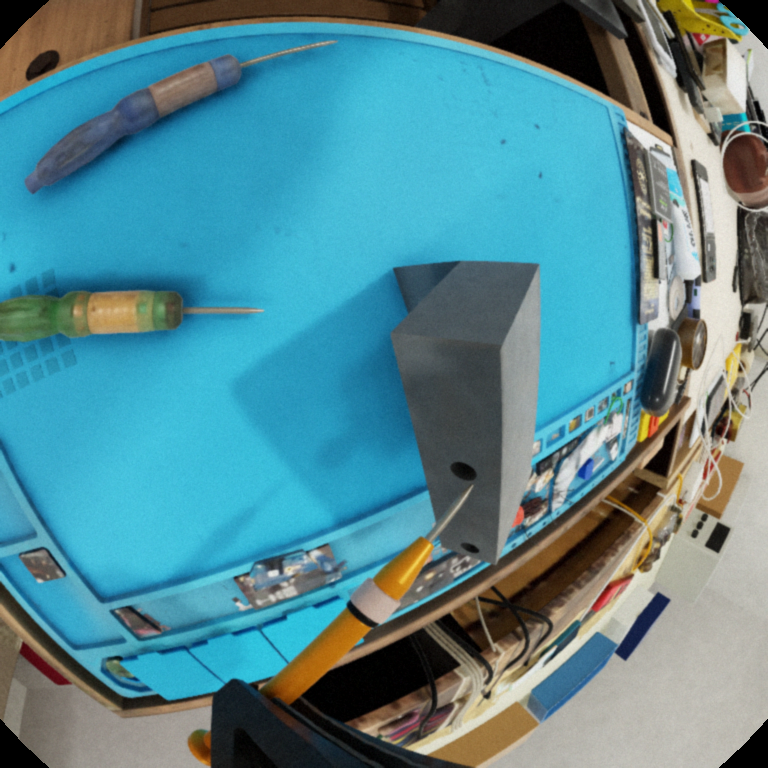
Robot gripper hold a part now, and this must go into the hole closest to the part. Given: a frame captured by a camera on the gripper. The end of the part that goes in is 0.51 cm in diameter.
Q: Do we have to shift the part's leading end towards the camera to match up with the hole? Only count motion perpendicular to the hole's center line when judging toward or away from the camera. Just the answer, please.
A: Yes

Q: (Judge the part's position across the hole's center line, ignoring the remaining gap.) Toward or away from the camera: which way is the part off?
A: Away from the camera

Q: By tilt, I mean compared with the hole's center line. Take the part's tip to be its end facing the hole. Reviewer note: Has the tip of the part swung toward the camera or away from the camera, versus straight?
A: The tip has swung 17° toward the camera.

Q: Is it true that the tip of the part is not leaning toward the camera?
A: No

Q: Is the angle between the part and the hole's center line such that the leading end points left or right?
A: Right

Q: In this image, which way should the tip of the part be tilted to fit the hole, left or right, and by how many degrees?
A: Left, 11 degrees
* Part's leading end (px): (472, 484)
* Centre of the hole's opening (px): (463, 471)
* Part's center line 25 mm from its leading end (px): (409, 562)
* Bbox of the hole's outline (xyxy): [450, 462, 476, 480]
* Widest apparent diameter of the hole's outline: 28 px
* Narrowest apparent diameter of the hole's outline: 16 px
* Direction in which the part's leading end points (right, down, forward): [0.65, -0.70, 0.31]
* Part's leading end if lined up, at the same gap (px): (460, 476)
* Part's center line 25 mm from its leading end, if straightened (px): (428, 570)
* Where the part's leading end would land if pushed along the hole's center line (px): (474, 479)
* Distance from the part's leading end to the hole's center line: 4 mm
